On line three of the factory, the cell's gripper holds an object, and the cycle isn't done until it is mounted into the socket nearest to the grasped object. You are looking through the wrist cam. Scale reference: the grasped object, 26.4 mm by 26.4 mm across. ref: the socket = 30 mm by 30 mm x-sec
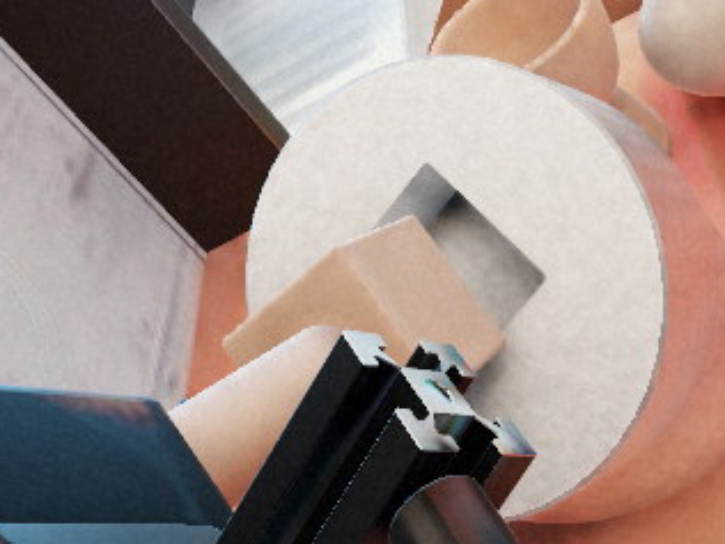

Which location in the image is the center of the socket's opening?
(433,279)
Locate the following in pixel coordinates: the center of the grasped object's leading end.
(405,318)
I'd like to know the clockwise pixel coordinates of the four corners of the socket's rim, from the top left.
(426,160), (548,276), (440,405), (330,282)
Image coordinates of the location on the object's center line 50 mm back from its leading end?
(272,405)
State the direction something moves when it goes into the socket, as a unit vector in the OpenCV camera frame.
[0.52, 0.18, 0.83]
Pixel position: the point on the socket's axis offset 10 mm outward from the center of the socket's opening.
(408,281)
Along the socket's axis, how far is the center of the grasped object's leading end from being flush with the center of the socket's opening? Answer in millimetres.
5.0 mm
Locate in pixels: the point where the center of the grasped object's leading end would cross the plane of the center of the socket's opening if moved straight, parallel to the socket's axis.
(418,317)
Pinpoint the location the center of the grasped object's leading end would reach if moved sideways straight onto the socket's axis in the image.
(421,280)
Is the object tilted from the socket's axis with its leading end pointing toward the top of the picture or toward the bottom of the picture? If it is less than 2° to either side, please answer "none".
up
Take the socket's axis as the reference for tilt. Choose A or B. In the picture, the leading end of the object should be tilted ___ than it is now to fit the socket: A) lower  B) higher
A
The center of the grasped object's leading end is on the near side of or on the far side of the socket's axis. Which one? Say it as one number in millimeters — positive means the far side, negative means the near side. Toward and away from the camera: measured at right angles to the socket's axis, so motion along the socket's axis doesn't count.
3.7
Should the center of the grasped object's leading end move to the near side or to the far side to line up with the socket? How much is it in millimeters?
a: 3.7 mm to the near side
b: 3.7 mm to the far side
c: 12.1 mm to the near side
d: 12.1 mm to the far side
a
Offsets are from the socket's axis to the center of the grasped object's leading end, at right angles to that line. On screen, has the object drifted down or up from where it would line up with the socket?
Down
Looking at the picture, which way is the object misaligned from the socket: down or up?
Down
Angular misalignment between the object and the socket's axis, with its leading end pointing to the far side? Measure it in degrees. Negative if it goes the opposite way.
4
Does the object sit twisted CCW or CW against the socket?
It sits twisted 13° CW.
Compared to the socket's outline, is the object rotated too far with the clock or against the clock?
with
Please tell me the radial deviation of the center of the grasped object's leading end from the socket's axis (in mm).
7.2 mm
